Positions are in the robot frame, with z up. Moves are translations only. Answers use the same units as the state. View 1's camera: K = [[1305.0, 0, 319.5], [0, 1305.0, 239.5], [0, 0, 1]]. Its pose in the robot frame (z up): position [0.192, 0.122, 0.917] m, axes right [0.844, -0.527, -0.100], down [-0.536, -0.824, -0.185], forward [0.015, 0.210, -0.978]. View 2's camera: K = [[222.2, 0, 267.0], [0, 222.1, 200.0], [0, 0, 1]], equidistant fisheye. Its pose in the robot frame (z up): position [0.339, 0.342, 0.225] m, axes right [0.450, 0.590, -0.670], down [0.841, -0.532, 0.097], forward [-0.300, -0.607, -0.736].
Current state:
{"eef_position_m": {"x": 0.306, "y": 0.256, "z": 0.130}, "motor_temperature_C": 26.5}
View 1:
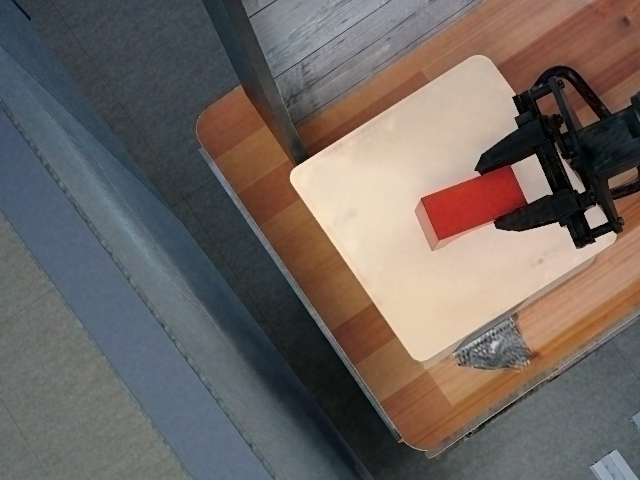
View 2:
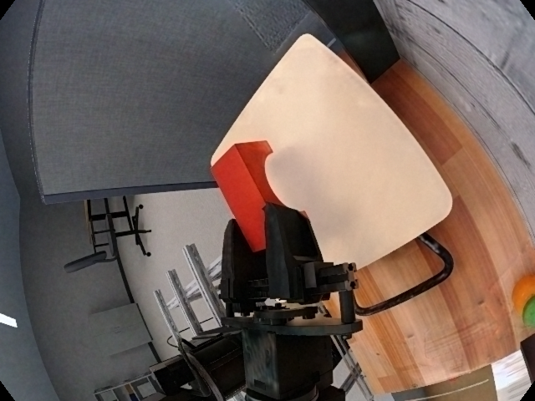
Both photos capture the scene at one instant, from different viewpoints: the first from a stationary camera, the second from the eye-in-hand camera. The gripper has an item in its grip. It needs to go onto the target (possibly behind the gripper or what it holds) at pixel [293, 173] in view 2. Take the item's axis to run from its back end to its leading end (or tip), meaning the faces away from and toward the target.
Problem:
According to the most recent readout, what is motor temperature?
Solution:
26.5 C
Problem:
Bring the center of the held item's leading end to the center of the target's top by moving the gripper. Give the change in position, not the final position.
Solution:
{"x": -0.004, "y": 0.013, "z": -0.011}
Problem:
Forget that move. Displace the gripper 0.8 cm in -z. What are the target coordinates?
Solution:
{"x": 0.306, "y": 0.256, "z": 0.122}
